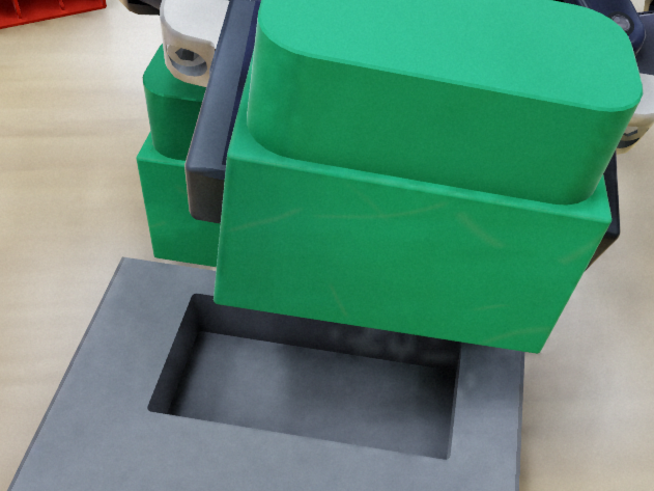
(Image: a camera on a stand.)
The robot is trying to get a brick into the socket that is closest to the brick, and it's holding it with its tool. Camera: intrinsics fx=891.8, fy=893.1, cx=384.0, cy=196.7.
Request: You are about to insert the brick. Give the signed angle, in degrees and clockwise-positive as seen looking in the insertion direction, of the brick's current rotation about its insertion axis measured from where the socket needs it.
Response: -6.1°

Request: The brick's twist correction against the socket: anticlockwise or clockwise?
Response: The twist correction is clockwise.

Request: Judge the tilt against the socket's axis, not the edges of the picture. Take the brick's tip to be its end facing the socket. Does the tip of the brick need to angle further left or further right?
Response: Further right

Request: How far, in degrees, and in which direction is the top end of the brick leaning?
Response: 7.8° to the right

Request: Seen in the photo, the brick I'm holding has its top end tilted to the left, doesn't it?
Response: No

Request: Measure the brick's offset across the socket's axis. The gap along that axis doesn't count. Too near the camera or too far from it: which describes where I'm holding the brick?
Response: Too far from it.

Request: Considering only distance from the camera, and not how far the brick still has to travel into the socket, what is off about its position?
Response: It is too far from the camera

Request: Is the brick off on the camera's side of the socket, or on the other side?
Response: the other side

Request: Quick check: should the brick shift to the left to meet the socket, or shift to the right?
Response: It should shift to the left.

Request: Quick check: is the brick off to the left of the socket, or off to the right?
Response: It's off to the right.
